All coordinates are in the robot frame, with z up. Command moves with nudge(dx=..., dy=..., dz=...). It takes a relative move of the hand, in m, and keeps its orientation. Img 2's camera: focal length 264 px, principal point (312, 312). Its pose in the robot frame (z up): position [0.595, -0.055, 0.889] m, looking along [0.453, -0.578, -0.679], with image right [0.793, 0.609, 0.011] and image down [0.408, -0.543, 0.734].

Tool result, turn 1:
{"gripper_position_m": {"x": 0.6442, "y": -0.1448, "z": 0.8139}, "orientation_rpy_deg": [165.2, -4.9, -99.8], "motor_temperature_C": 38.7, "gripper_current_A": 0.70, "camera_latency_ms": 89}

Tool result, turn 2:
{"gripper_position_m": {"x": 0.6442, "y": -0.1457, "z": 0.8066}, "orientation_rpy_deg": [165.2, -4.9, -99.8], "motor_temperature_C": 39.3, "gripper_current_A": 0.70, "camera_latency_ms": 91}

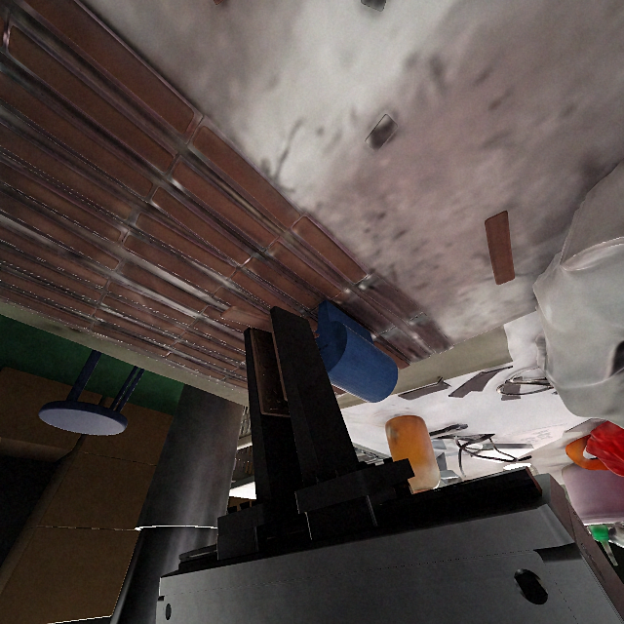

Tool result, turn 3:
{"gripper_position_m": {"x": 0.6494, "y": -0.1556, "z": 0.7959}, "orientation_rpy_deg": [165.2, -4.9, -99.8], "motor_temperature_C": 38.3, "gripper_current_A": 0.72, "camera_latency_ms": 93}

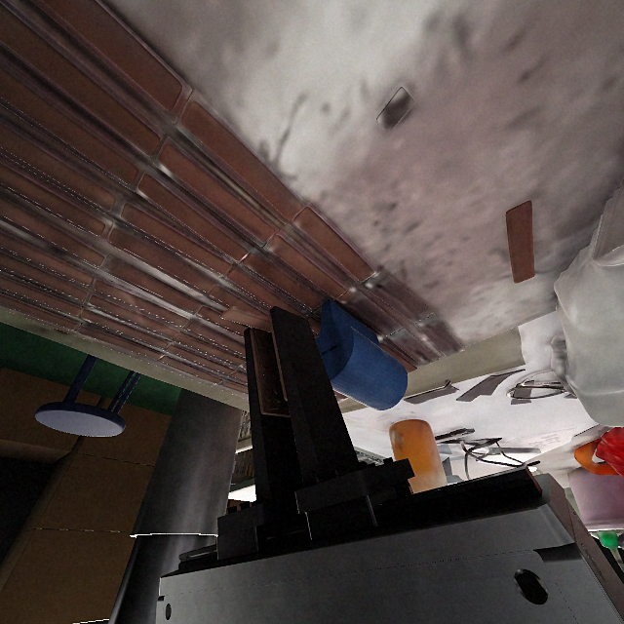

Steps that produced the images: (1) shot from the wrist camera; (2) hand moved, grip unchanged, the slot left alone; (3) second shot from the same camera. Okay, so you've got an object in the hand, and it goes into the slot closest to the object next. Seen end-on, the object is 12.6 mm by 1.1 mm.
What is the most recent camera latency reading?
93 ms
